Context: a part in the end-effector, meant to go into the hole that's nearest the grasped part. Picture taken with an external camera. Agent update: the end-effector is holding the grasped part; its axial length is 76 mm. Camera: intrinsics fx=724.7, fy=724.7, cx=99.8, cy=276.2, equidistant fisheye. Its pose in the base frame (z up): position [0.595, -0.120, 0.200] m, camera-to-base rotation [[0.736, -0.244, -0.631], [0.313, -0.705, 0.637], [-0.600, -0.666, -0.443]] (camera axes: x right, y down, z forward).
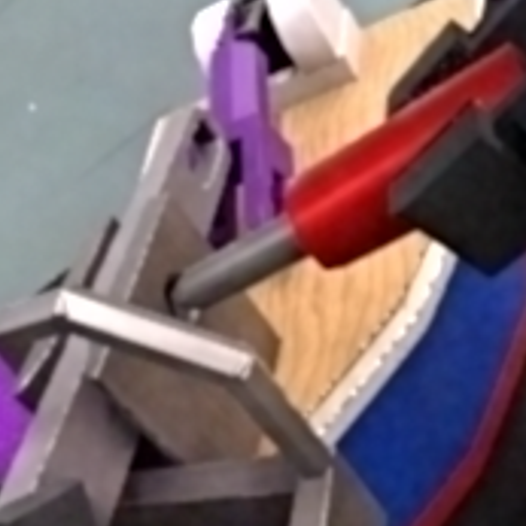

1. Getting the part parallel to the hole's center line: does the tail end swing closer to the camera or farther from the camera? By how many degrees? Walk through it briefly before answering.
If it were straight, the part would be seen about 57° from end-on
It's seen about 50° from end-on
Its tail end leans 57 - 50 = 7° closer to the camera, so its leading end points farther from the camera
Answer: Farther, 7°
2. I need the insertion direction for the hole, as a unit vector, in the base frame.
[-1.00, 0.00, 0.01]
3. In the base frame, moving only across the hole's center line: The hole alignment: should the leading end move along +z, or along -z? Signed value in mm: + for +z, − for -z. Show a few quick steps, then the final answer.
Move down in the image ≈ 0.0 mm, along [0.00, -0.64, -0.77]
Move farther from the camera ≈ 6.7 mm, along [0.00, 0.77, -0.64]
z: 0.0 × -0.77 + 6.7 × -0.64 = -4.3 mm
Answer: -4.3
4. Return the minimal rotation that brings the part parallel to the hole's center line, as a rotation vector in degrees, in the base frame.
[0, 12, -1]
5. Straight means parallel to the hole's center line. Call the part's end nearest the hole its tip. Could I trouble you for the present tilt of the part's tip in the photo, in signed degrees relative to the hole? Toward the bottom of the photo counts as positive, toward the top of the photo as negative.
+10°
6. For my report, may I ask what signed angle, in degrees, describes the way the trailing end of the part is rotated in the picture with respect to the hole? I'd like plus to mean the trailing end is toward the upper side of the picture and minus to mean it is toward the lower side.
+10°
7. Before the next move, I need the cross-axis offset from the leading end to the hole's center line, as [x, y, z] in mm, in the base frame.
[0.0, 5.2, -4.2]
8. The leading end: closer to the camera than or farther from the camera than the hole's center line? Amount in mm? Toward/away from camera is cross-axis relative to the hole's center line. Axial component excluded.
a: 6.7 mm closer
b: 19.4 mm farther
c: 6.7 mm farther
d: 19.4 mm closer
a
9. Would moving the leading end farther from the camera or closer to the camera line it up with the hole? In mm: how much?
Farther, 6.7 mm
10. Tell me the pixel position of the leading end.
(179, 299)
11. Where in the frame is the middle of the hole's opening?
(181, 299)
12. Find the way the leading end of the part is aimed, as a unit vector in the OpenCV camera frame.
[-0.60, 0.39, 0.70]
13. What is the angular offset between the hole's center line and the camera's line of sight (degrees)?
57°
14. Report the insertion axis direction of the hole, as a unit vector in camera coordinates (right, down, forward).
[-0.74, 0.24, 0.63]
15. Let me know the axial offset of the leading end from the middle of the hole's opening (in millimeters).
4.1 mm
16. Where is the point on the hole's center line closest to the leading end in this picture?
(197, 294)
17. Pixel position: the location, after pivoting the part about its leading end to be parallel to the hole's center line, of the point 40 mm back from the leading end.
(374, 245)
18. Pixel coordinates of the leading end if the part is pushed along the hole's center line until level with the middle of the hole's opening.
(162, 304)
